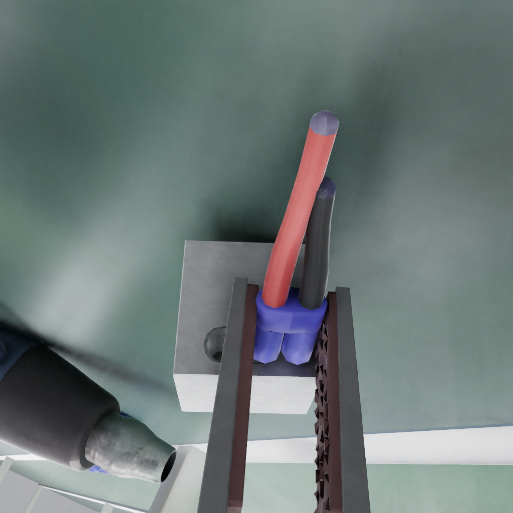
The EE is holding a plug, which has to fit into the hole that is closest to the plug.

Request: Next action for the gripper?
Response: Tilt the plug's tail end 12° toward the viewer, pivoting on its leading end. Shift the plug 11 mm to the left and 1 mm away from the viewer. Then guide it straight in.
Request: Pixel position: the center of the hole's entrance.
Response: (241, 344)
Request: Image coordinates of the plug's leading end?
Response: (280, 352)
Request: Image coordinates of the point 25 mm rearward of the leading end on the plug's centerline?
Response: (292, 297)
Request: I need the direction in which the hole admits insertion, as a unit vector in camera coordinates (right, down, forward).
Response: [-0.05, 0.52, 0.85]
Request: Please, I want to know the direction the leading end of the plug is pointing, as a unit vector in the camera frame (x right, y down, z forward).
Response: [-0.09, 0.68, 0.73]
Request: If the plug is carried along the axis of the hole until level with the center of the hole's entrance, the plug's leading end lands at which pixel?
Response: (279, 354)
